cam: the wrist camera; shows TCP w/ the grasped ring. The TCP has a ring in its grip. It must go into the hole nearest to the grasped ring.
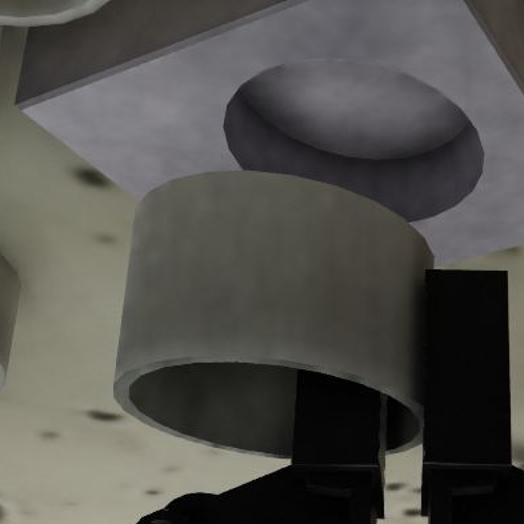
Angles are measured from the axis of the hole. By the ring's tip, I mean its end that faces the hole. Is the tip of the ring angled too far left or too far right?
Too far right

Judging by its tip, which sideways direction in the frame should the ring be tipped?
Left

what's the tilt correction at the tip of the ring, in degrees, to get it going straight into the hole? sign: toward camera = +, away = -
-5°

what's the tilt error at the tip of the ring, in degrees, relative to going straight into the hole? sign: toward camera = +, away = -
+5°

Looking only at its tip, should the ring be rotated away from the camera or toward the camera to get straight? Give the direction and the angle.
Away from the camera, 5°

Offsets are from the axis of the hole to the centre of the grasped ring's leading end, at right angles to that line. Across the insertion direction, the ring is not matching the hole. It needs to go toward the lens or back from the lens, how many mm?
Back from the lens, 12 mm.

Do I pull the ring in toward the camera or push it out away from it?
Push it out away from the camera, 12 mm.

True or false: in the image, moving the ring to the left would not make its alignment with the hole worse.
False

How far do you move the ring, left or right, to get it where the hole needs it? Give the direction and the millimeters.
7 mm right

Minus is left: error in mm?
-7 mm
